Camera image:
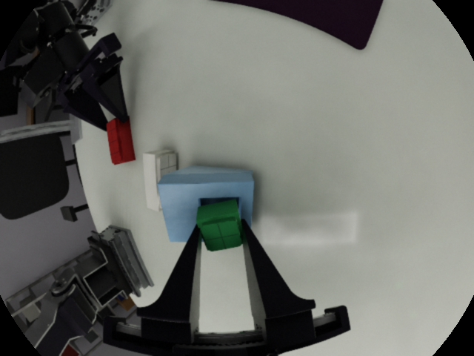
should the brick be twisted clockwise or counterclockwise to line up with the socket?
clockwise
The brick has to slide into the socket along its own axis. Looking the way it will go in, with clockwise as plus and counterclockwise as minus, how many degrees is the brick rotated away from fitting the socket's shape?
-11°
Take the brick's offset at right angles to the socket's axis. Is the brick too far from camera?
Yes
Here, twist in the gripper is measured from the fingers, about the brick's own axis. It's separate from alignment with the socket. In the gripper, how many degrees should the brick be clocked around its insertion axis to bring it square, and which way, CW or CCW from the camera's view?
13° CW
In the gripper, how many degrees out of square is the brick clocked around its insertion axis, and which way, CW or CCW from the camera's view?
13° CCW
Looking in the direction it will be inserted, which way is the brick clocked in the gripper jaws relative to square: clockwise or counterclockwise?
Counterclockwise
